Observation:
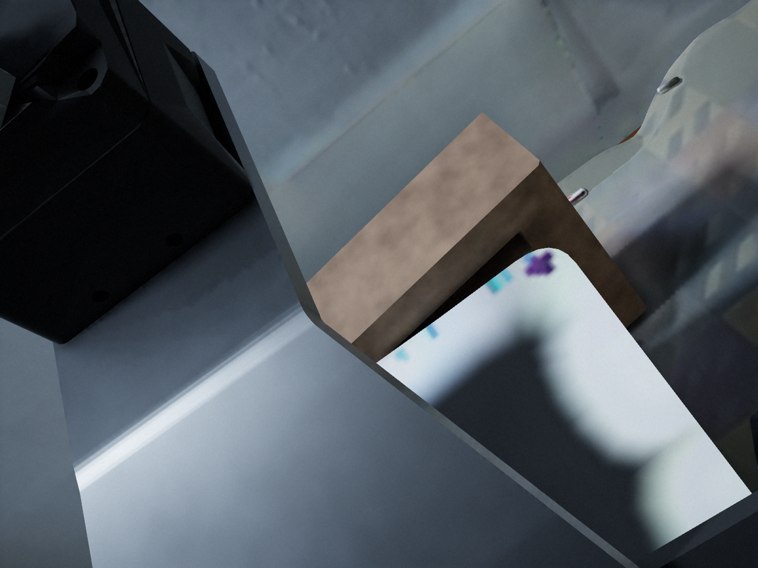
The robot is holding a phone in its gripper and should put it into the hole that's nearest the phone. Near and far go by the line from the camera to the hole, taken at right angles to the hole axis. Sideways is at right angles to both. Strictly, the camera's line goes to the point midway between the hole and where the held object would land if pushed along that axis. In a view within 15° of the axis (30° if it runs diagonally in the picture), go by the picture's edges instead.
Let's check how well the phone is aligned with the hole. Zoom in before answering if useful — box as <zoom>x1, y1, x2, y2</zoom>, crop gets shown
<zoom>190, 30, 660, 500</zoom>
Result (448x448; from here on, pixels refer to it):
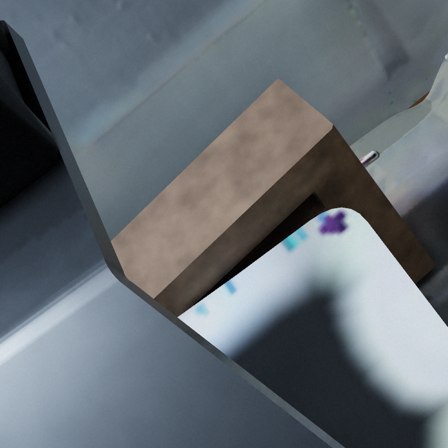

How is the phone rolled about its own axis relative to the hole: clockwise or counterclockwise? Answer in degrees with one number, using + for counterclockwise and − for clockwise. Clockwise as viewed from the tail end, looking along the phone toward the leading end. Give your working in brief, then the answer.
Across its leading end, its midline runs from [158, 340] to [336, 212]
Matched to the hole, that would run from [159, 341] to [335, 211]
So it's rolled about 1° clockwise
Final answer: -1

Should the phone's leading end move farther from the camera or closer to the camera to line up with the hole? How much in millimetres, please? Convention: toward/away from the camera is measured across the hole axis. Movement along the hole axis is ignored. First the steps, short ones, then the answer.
Leading end at [244, 278], hole at [225, 288]
Gap along the axis ≈ 3.6 mm
Pushed straight in, it lands at [238, 269]
Its miss has a component of 6.7 px closer to the camera
Scale that way ≈ 2.27 px/mm
Offset = 6.7 / 2.27 = 3.0 mm
Final answer: farther, 3.0 mm

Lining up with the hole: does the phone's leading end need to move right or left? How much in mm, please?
left, 5.8 mm

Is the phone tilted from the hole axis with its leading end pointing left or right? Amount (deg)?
right, 9°

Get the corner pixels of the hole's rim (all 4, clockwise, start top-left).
[125, 369], [314, 190], [327, 206], [143, 378]

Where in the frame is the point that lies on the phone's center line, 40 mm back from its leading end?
[308, 396]

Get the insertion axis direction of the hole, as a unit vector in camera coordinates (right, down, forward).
[-0.45, -0.59, 0.67]

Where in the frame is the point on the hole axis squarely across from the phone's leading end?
[232, 296]
